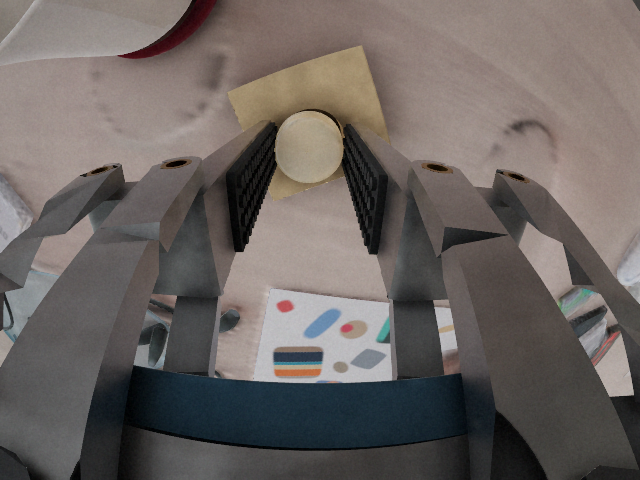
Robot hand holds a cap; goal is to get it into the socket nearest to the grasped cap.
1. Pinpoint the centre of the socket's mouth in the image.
(312, 141)
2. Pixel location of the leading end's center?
(309, 142)
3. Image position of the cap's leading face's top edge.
(308, 110)
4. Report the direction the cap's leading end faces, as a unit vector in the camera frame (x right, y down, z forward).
[-0.02, -0.53, 0.85]
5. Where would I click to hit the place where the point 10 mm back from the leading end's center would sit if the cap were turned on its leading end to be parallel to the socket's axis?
(310, 147)
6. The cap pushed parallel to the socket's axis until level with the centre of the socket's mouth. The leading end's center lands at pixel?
(308, 141)
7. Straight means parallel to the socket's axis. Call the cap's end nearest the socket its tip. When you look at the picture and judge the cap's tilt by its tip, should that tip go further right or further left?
The tip should go further left.
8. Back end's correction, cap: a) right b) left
a
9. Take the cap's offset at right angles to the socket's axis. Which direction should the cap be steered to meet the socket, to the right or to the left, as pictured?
It should be steered to the right.
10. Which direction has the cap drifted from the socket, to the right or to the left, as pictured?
It has drifted to the left.
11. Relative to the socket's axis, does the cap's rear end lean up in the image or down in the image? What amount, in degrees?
1.5 degrees down
